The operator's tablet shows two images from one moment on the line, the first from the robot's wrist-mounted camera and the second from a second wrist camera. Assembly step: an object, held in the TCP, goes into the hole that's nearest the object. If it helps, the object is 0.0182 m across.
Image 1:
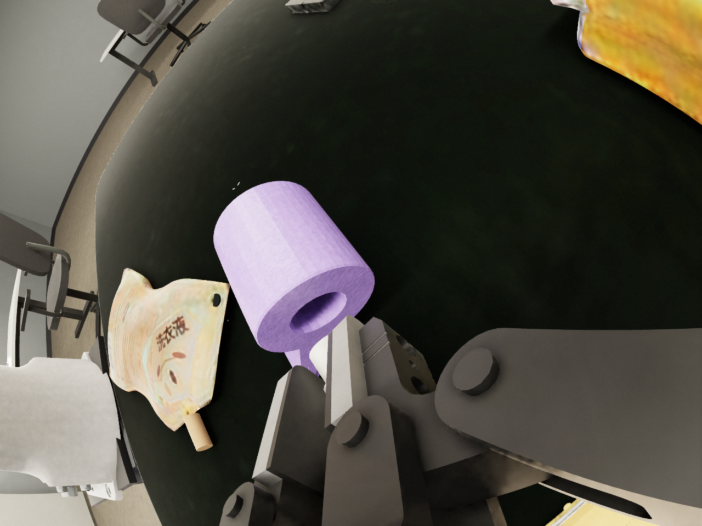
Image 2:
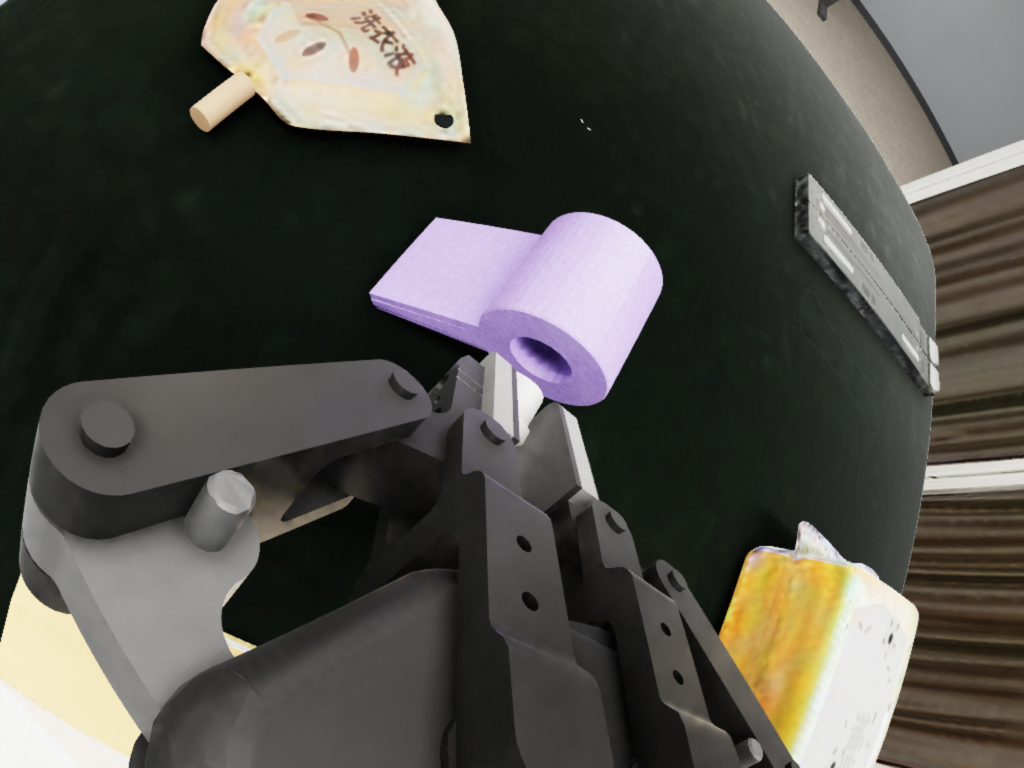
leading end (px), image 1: (330, 342)
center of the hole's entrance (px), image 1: (318, 313)
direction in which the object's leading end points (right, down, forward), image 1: [-0.55, -0.68, 0.48]
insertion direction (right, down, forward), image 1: [-0.53, -0.69, 0.49]
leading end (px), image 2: (520, 384)
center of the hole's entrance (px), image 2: (540, 361)
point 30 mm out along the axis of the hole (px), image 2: (485, 448)
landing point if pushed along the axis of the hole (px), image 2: (537, 356)
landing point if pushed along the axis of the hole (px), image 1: (314, 316)

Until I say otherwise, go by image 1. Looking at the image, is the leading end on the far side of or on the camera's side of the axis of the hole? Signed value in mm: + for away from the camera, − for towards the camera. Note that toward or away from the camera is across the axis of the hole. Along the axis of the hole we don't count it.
0.1

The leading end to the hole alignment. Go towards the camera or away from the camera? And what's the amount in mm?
0.1 mm towards

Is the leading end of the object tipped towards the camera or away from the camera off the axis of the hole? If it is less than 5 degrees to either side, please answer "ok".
ok

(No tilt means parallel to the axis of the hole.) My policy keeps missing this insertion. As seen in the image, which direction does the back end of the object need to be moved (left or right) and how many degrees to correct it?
Left, 1.5 degrees

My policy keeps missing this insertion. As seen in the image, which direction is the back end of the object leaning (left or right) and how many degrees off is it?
Right, 1.5 degrees

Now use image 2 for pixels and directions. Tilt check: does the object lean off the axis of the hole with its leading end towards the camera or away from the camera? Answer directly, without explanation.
towards

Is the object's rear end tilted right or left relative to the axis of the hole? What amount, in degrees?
0.6 degrees right
